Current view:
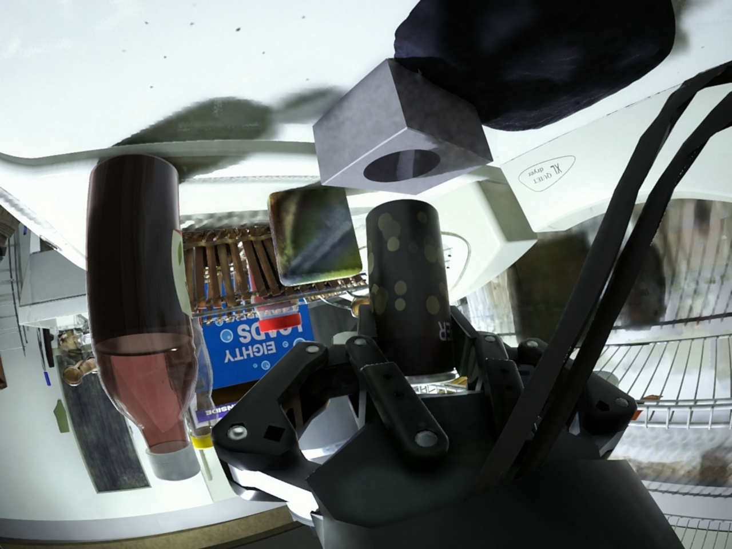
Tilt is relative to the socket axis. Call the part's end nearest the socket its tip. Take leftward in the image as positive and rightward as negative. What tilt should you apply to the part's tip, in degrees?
5°

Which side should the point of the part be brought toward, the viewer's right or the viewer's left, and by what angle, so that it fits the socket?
The viewer's left, 5°

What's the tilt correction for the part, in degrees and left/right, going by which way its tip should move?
5° left

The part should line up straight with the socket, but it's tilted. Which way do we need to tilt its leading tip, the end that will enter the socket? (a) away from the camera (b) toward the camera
b

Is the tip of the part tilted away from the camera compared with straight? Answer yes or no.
yes

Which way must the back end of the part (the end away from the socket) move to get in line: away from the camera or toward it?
Away from the camera

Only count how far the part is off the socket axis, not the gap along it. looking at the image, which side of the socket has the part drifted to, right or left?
left

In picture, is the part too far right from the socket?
No
